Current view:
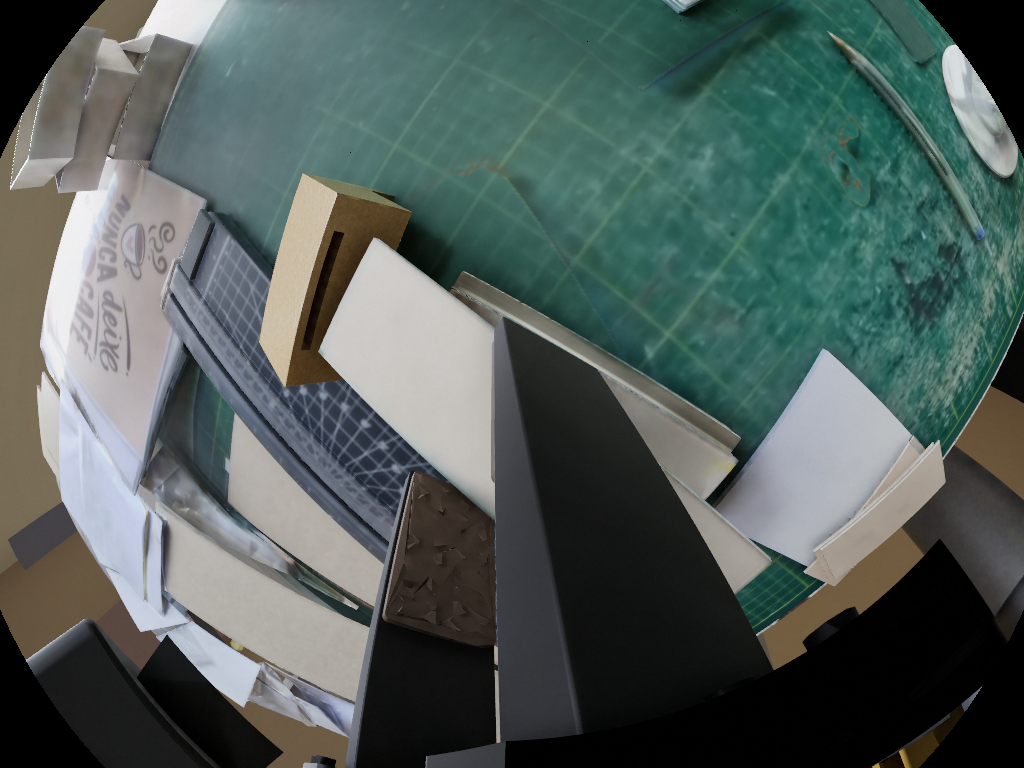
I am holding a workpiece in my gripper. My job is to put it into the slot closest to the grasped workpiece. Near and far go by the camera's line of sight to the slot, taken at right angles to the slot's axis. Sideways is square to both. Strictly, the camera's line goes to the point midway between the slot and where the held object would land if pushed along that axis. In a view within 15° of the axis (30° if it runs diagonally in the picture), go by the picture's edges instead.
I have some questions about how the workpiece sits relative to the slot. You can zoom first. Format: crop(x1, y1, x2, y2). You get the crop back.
crop(180, 30, 570, 420)
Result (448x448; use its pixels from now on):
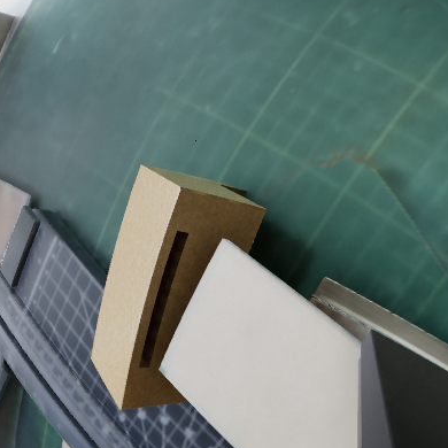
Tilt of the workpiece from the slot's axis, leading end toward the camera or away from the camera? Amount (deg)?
Toward, 12 deg
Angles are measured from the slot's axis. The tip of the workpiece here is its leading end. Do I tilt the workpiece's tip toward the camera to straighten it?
No.
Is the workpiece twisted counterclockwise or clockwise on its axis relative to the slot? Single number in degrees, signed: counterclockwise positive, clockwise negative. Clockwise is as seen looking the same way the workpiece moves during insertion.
-6
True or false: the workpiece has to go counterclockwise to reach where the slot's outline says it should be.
True.
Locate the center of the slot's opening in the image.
(160, 303)
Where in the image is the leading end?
(188, 306)
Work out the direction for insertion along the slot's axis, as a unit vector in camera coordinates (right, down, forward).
[-0.71, -0.58, 0.40]
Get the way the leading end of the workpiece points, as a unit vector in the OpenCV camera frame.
[-0.76, -0.62, 0.20]
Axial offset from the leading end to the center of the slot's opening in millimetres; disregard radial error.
11.2 mm
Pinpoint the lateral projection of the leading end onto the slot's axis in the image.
(176, 320)
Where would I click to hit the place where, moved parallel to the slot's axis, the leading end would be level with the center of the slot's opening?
(172, 289)
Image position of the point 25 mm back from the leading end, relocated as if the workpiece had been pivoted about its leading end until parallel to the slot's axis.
(235, 352)
